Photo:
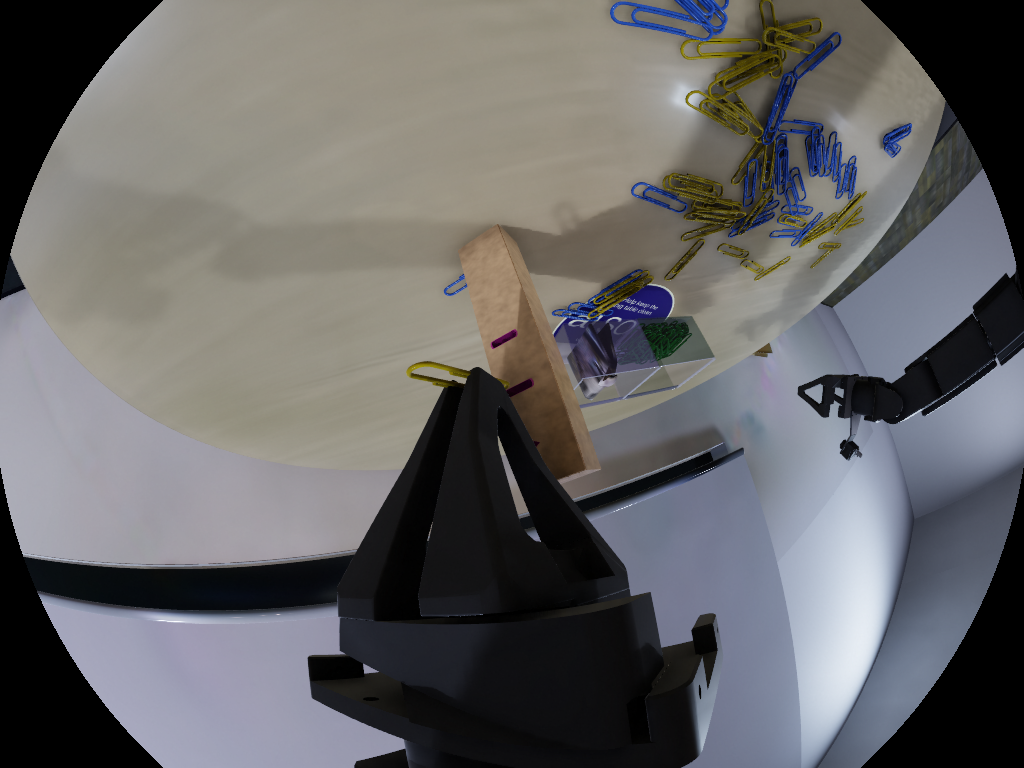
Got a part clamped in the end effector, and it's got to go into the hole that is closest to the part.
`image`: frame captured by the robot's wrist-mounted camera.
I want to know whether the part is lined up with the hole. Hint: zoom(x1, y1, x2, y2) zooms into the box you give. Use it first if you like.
zoom(410, 320, 550, 460)
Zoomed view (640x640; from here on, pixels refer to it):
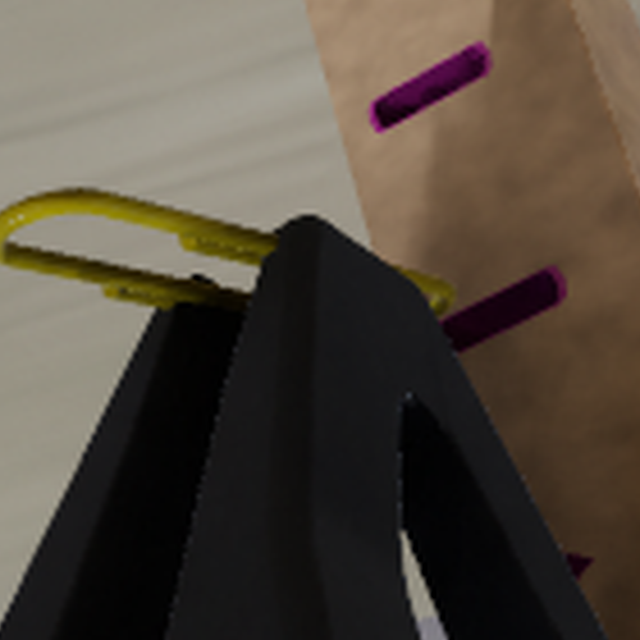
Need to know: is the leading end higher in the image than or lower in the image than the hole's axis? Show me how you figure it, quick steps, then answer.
Leading end at (427, 317), hole at (498, 312)
Gap along the axis ≈ 11.1 mm
Pushed straight in, it lands at (490, 341)
Its miss has a component of 29.1 px down in the image
Scale that way ≈ 11.03 px/mm
Offset = 29.1 / 11.03 = 2.6 mm
Answer: Lower
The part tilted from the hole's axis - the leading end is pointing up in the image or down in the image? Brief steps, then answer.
Leading end at (427, 317)
30 mm back along its center line: (204, 269)
If it were straight, that would be at (205, 232)
The difference has a component of 34.8 px down in the image
At about 14.32 px/mm, that's 34.8 / 14.32 = 2.4 mm
Its rear end leans asin(2.4 / 30) = 5° that way, so its leading end points up in the image
Answer: Up
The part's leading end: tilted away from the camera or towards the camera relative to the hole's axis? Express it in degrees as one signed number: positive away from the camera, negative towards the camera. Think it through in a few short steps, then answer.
Leading end at (427, 317)
30 mm back along its center line: (204, 269)
If it were straight, that would be at (205, 232)
The difference has a component of 11.4 px towards the camera
At about 10.65 px/mm, that's 11.4 / 10.65 = 1.1 mm
Its rear end leans asin(1.1 / 30) = 2° that way, so its leading end points away from the camera
Answer: +2
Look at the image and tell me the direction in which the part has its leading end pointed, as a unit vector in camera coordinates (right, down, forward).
[0.50, 0.12, 0.86]
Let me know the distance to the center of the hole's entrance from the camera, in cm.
14.8 cm
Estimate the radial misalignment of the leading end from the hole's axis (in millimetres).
2.7 mm
